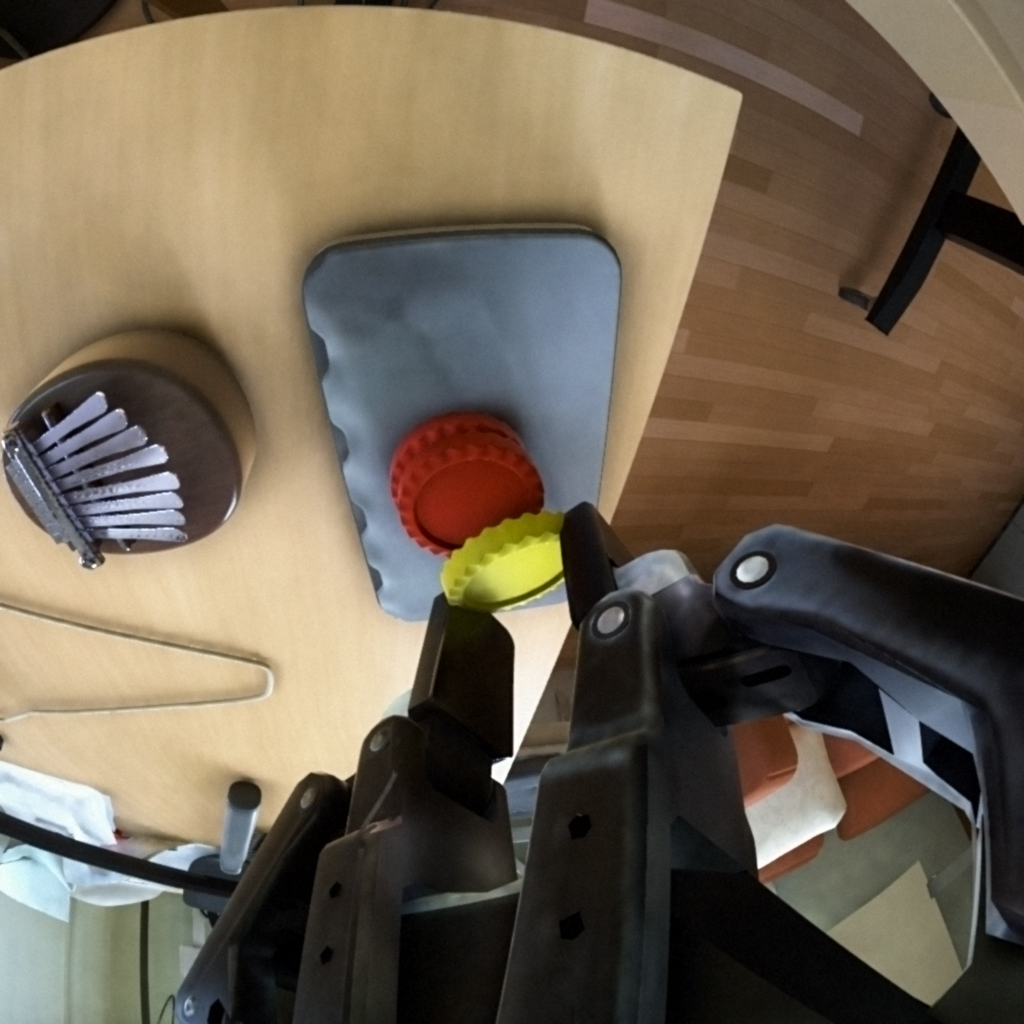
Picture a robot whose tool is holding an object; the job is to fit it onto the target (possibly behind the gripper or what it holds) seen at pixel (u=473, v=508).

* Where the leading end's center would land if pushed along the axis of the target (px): [504, 529]
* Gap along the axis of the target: 8.2 mm
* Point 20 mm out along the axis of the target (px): [486, 577]
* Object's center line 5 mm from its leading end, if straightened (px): [515, 571]
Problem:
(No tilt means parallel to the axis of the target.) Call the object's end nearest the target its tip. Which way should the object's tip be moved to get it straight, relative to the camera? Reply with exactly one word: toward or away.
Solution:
away
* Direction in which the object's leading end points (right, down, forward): [-0.36, -0.79, 0.50]
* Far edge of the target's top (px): [485, 558]
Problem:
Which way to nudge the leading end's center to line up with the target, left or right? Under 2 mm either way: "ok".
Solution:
Left
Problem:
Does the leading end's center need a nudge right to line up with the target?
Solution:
No
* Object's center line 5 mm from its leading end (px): [519, 574]
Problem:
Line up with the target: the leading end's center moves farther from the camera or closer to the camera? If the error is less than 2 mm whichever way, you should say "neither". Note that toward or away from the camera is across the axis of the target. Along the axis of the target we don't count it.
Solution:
Closer
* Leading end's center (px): [510, 555]
